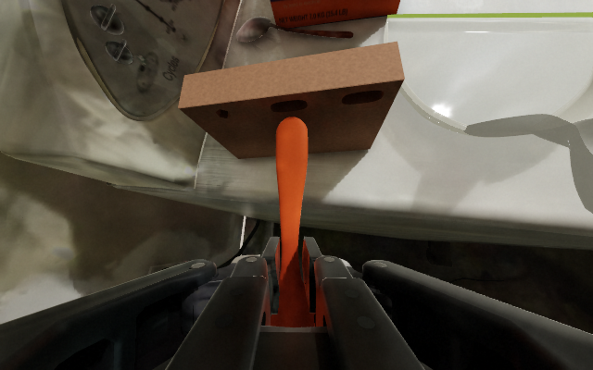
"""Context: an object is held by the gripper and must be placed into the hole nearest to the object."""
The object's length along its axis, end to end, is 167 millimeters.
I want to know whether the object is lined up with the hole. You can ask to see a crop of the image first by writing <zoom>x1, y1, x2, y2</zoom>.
<zoom>150, 50, 340, 240</zoom>
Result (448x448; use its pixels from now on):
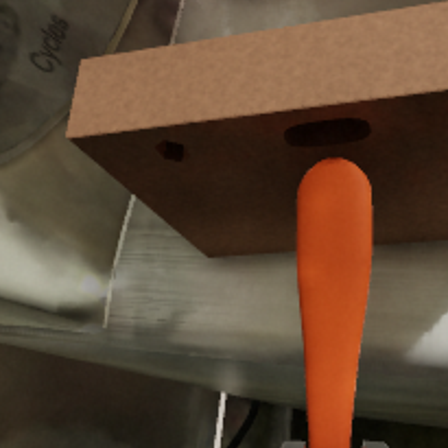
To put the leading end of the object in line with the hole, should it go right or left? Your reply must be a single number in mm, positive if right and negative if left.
-2
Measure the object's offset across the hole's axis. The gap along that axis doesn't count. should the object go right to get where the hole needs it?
no
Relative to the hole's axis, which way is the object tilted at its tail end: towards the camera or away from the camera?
away
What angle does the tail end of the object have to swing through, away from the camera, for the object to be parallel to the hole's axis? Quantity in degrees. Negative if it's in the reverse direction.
-7
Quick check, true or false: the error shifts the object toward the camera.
False
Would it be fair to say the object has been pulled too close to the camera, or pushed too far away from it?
pushed
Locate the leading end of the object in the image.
(333, 162)
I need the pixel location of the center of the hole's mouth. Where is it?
(326, 133)
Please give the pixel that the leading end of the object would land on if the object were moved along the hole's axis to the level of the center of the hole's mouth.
(333, 142)
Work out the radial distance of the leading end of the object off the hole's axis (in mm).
5 mm
